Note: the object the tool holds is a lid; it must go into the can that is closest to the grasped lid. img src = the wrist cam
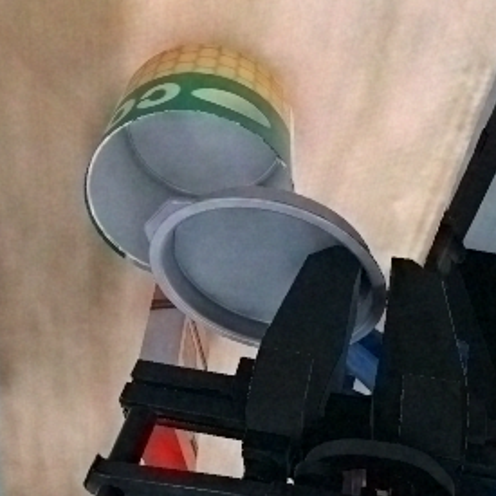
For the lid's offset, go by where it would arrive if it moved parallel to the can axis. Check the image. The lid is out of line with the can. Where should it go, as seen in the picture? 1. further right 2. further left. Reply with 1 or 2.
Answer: 2
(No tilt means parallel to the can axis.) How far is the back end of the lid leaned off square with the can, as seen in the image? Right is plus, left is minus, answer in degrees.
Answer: -11°
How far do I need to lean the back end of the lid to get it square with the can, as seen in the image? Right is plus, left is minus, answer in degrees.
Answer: 11°
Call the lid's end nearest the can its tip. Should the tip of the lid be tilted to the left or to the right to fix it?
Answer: The tip should be tilted to the left.
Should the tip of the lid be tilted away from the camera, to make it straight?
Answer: Yes
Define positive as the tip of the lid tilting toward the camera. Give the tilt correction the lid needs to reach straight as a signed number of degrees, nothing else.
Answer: -12
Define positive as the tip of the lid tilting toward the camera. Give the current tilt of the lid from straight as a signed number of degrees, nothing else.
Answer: 12
